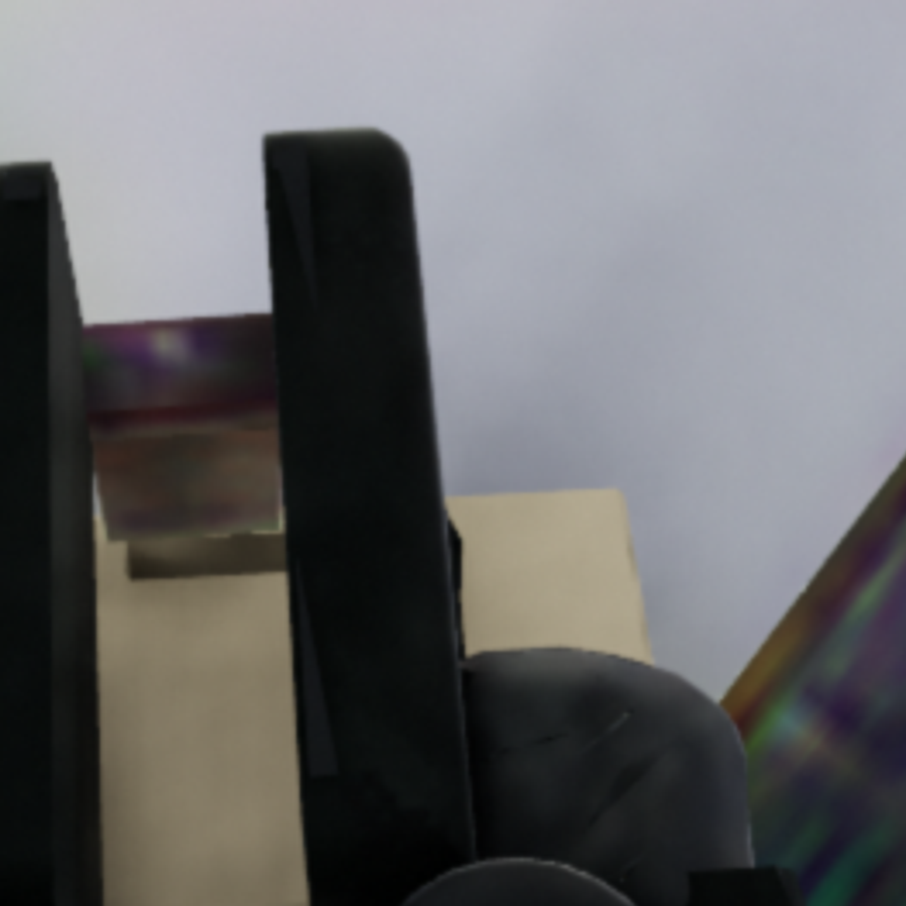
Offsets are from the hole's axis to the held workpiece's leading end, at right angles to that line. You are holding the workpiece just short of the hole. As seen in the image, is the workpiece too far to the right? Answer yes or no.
No
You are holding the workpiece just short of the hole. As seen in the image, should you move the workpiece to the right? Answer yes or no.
Yes
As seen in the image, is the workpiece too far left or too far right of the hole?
Too far left
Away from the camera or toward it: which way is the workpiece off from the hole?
toward
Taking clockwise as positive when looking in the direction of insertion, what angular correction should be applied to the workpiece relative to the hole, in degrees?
3°
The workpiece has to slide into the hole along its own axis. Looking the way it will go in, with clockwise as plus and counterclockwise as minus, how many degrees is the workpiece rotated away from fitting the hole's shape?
-3°
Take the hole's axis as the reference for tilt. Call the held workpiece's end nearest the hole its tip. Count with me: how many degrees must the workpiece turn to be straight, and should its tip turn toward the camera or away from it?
24 degrees, toward the camera.
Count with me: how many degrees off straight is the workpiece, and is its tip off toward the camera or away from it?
24 degrees, away from the camera.
